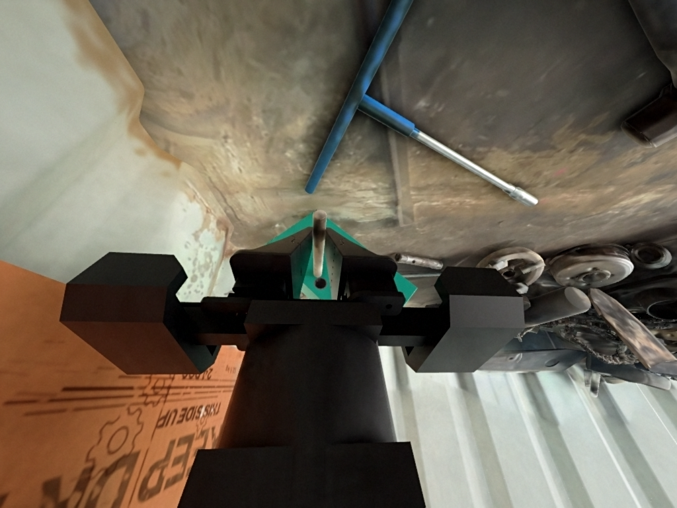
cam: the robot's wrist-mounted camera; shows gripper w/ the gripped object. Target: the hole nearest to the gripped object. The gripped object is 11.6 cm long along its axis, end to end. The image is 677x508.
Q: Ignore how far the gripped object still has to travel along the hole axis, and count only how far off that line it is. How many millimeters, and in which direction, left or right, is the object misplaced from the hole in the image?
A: 4.1 mm, left

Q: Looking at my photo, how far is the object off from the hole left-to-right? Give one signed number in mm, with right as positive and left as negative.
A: -4.1 mm

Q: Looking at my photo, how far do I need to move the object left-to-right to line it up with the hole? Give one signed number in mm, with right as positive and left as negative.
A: +4.1 mm

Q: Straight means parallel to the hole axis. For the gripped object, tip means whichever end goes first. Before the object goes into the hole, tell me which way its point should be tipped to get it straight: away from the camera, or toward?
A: Toward

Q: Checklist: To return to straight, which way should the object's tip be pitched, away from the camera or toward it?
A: The tip should be pitched 5° toward the camera.

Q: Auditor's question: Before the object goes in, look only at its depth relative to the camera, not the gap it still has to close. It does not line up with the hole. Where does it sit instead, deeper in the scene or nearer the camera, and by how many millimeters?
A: Deeper in the scene, 9.8 mm

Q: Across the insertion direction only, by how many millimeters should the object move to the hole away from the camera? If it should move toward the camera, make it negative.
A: -9.8 mm

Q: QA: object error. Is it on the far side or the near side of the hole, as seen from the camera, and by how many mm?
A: Far side, 9.8 mm
